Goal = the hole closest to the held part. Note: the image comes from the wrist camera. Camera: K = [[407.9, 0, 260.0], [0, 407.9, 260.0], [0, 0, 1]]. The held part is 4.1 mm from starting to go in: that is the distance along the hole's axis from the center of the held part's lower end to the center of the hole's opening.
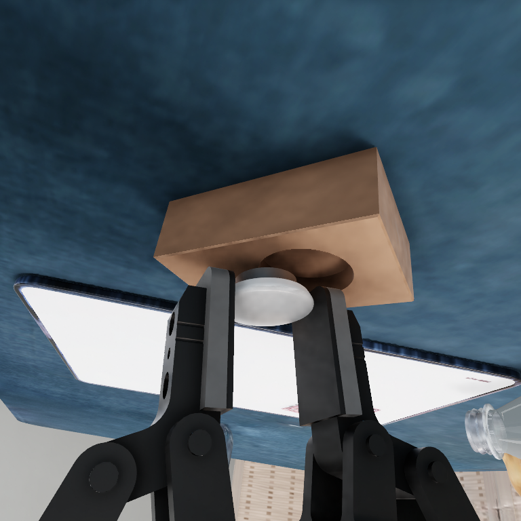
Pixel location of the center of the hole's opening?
(305, 274)
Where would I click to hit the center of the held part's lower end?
(265, 282)
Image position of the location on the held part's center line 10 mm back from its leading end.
(266, 312)
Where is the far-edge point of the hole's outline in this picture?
(301, 295)
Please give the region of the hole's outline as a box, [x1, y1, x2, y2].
[258, 248, 354, 296]
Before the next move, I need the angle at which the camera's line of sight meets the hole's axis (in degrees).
61 degrees
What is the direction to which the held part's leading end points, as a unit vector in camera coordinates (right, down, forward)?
[-0.02, -0.87, 0.50]
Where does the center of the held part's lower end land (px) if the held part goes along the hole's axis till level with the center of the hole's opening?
(266, 270)
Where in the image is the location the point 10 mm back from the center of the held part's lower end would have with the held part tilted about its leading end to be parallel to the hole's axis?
(261, 311)
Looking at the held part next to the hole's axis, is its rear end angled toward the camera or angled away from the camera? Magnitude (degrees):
Away, 1 degree
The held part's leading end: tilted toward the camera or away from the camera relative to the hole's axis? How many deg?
Toward, 1 degree
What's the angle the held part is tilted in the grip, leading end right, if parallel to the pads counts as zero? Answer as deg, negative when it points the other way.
1
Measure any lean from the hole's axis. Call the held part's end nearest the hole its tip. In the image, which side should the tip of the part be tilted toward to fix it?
Right
